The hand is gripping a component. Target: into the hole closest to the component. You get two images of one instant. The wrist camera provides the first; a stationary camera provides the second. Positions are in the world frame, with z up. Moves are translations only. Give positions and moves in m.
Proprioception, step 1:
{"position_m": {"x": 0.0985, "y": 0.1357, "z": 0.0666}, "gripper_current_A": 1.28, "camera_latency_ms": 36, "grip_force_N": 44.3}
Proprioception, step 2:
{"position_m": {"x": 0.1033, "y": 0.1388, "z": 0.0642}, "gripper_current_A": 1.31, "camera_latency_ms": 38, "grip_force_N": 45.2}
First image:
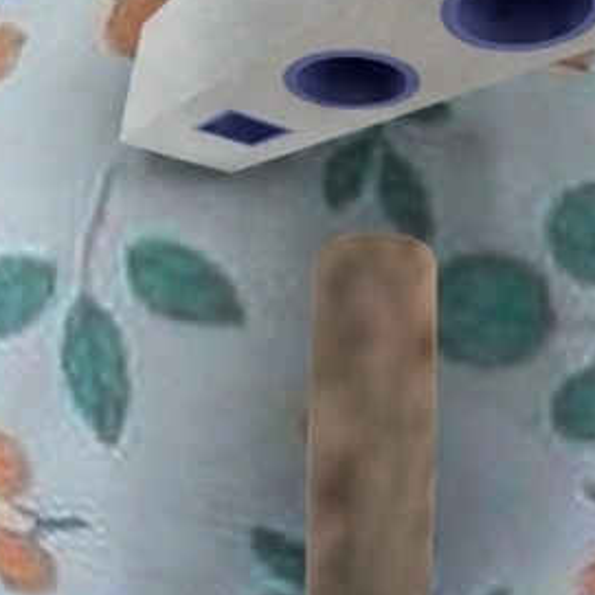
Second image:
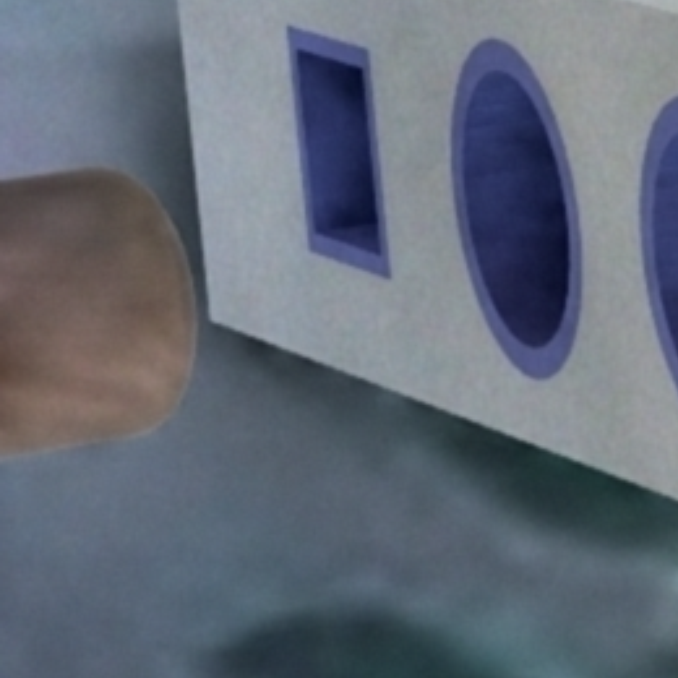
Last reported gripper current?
1.31 A
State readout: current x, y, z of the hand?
{"x": 0.1033, "y": 0.1388, "z": 0.0642}
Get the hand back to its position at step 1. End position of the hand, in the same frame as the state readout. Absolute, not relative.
{"x": 0.0985, "y": 0.1357, "z": 0.0666}
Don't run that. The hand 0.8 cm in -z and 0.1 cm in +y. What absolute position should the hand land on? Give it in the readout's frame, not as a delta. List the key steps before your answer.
Now at {"x": 0.1033, "y": 0.1388, "z": 0.0642}
Move by {"x": 0.0000, "y": 0.0010, "z": -0.0080}
x: 0.1033 + 0.0000 = 0.1033
y: 0.1388 + 0.0010 = 0.1398
z: 0.0642 - 0.0080 = 0.0562
Final answer: {"x": 0.1033, "y": 0.1398, "z": 0.0562}
